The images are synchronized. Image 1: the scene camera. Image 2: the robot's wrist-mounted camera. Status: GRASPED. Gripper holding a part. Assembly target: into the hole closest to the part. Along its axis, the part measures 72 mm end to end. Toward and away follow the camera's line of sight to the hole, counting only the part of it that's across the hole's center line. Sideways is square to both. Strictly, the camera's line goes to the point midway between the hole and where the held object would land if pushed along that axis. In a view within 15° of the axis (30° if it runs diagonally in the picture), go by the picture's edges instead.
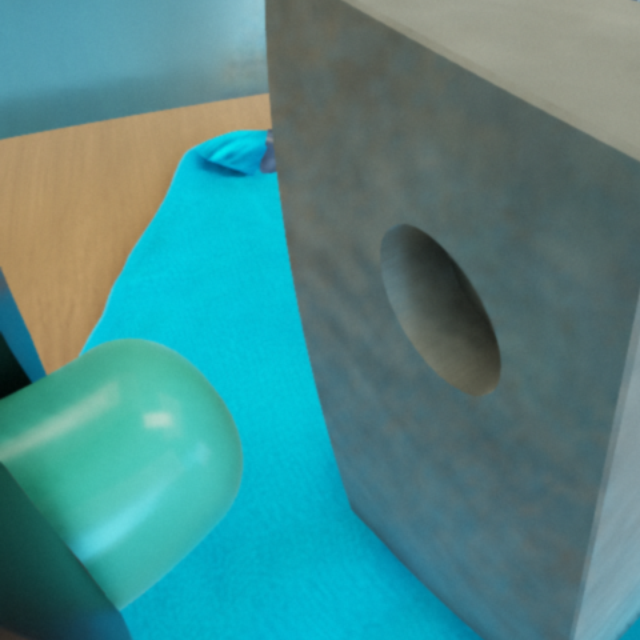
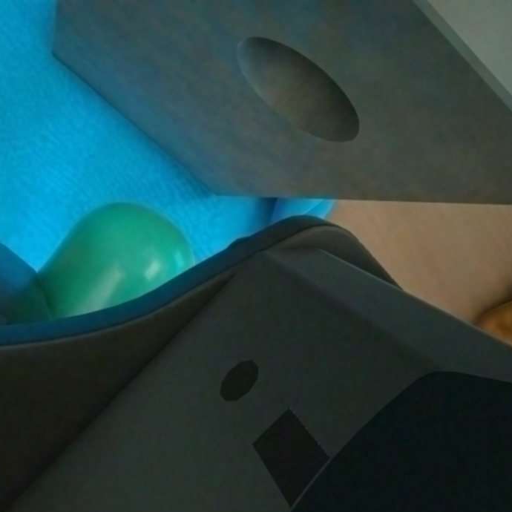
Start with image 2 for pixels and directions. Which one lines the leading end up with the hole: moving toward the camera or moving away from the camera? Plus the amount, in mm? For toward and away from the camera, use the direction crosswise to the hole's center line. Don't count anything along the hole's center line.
0.1 mm away
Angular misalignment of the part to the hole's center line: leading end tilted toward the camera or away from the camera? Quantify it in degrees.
4 deg toward
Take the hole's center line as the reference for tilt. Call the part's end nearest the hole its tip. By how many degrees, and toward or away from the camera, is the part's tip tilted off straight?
4 degrees, toward the camera.
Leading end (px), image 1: (228, 407)
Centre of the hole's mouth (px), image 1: (435, 313)
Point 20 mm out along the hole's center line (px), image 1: (298, 386)
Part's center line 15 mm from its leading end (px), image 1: (114, 460)
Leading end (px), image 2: (175, 225)
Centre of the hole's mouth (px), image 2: (295, 93)
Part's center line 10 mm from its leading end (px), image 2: (131, 268)
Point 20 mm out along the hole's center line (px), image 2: (218, 193)
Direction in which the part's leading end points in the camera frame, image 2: [0.72, -0.69, -0.10]
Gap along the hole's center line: 28.3 mm
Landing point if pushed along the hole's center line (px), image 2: (284, 83)
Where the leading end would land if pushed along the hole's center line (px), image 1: (423, 305)
